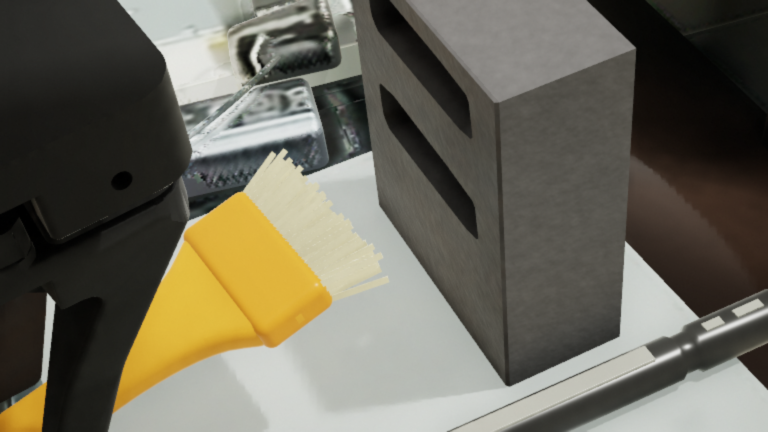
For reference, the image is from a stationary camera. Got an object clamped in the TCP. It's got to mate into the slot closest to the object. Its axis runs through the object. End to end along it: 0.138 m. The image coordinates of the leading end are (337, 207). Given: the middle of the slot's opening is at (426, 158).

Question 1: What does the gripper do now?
Tilt the object's tail end 14.2° up in the image and 4.8° toward the camera, pivoting on its leading end. Move the object 2 mm up in the image and 2 mm away from the camera. Then slide it straight in.
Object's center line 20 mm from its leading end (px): (249, 271)
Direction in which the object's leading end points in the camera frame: [0.79, -0.59, 0.15]
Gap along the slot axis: 20 mm
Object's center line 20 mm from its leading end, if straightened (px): (237, 247)
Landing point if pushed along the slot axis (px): (433, 168)
